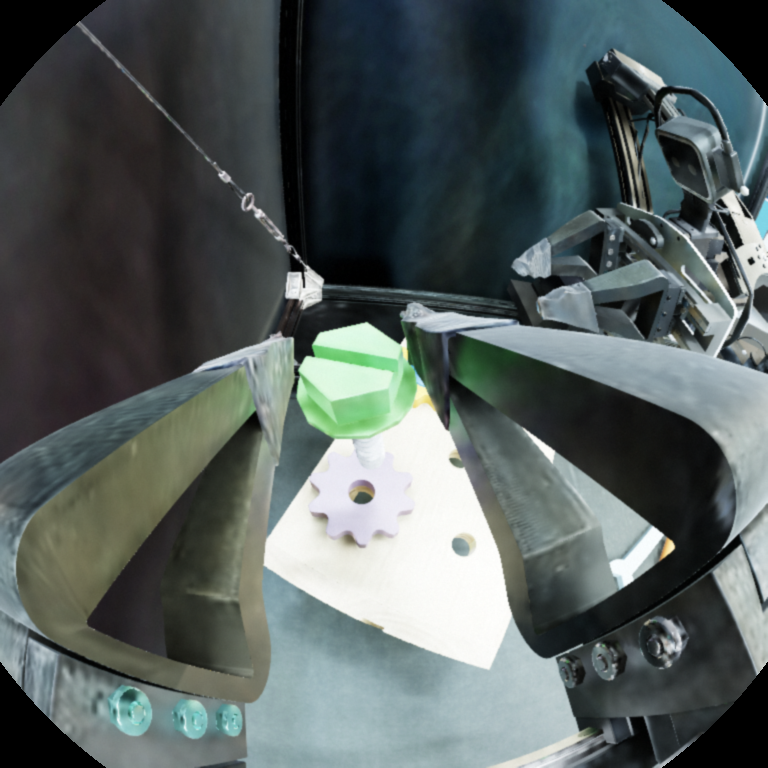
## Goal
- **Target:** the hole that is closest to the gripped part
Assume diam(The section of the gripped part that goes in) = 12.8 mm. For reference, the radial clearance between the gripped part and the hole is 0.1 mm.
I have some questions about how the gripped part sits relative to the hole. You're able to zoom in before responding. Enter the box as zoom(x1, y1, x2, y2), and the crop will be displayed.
zoom(290, 340, 480, 530)
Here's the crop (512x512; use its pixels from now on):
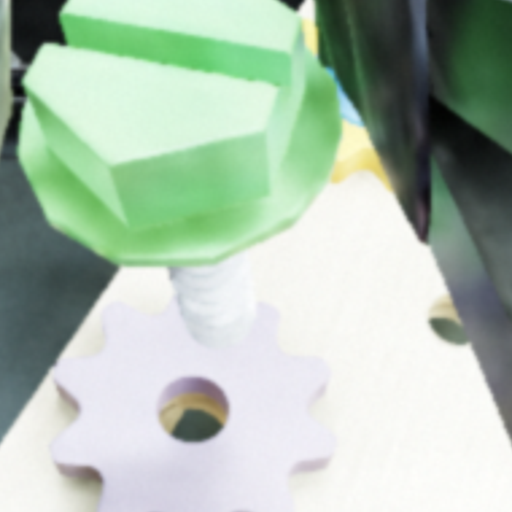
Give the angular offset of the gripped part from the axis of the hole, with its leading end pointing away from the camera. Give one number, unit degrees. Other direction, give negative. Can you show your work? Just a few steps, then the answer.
Leading end at (219, 316)
50 mm back along its center line: (175, 114)
If it were straight, that would be at (236, 94)
The difference has a component of 20.2 px toward the camera
At about 7.39 px/mm, that's 20.2 / 7.39 = 2.7 mm
Its back end leans asin(2.7 / 50) = 3° that way, so its leading end points away from the camera
Final answer: +3
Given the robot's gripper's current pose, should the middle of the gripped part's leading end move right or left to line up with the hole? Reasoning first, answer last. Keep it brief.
Leading end at (219, 316), hole at (192, 408)
Gap along the axis ≈ 35.3 mm
Pushed straight in, it lands at (213, 402)
Its miss has a component of 20.7 px right
Scale that way ≈ 5.45 px/mm
Offset = 20.7 / 5.45 = 3.8 mm
Final answer: left
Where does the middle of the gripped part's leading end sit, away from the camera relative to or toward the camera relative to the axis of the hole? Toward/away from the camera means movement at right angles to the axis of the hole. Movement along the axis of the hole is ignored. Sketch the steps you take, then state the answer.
Leading end at (219, 316), hole at (192, 408)
Gap along the axis ≈ 35.3 mm
Pushed straight in, it lands at (213, 402)
Its miss has a component of 7.2 px away from the camera
Scale that way ≈ 4.99 px/mm
Offset = 7.2 / 4.99 = 1.4 mm
Final answer: away
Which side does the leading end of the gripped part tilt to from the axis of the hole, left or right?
right
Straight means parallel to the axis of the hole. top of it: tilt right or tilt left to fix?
right
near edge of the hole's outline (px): (191, 442)
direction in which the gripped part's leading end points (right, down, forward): [0.06, 0.60, 0.80]
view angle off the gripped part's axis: 25°
